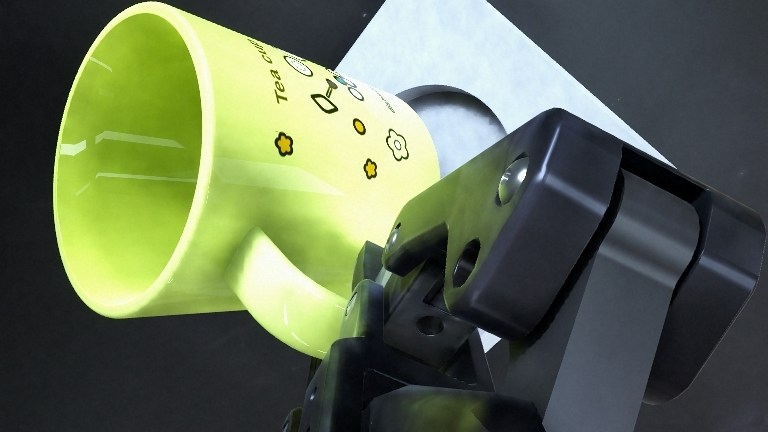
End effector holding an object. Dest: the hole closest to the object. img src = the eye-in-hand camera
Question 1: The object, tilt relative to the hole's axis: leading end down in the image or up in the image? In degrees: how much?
up, 1°
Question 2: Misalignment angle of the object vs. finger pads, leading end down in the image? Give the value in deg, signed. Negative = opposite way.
-1
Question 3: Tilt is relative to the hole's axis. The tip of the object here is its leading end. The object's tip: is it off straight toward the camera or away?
Toward, by 4°.
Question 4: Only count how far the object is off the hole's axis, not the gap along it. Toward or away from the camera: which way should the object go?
Toward the camera
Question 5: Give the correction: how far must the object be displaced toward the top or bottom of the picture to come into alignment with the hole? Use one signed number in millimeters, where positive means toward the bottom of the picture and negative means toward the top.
-7.9 mm
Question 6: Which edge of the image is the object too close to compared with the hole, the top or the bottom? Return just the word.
bottom
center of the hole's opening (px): (418, 188)
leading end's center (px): (354, 195)
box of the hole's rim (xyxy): [337, 84, 517, 294]
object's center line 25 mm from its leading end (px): (307, 187)
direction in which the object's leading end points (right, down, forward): [0.64, 0.08, 0.77]
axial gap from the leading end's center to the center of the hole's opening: 23.7 mm
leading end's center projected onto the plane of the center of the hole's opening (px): (389, 201)
